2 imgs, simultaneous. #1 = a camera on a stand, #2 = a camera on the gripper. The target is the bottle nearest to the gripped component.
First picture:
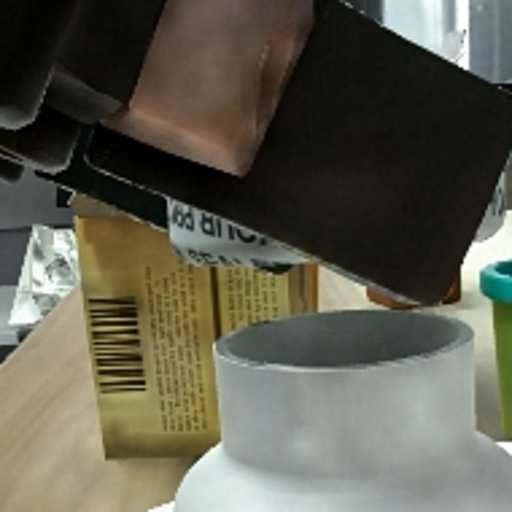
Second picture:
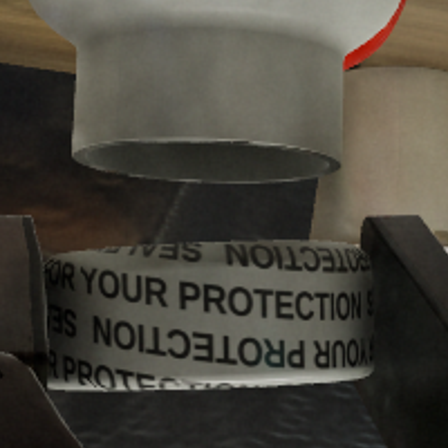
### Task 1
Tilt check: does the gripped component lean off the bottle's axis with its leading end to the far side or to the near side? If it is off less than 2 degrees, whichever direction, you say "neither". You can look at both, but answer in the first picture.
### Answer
near side
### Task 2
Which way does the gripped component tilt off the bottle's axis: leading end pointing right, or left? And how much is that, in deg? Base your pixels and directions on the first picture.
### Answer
right, 1 degree
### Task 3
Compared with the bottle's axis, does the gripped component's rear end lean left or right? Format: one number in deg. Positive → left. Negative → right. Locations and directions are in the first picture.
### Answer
1
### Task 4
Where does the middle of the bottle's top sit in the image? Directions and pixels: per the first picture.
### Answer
(341,335)
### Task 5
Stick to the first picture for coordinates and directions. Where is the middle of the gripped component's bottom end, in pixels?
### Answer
(336,250)
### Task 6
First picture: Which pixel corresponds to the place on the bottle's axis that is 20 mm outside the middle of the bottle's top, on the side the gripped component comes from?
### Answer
(333,170)
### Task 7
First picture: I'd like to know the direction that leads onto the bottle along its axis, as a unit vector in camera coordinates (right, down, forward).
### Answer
[0.08, 0.95, 0.29]
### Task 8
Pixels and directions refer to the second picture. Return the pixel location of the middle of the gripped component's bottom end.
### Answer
(201,253)
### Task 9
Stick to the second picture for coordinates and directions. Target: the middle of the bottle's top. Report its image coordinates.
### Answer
(206,163)
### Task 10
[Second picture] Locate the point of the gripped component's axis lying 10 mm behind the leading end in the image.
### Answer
(204,338)
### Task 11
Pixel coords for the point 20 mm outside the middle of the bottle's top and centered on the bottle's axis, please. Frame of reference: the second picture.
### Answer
(197,333)
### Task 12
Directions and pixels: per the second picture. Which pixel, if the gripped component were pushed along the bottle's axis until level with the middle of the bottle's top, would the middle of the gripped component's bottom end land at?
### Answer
(206,163)
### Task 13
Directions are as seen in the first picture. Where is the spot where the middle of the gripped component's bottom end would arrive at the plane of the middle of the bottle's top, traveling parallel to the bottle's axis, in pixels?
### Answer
(341,335)
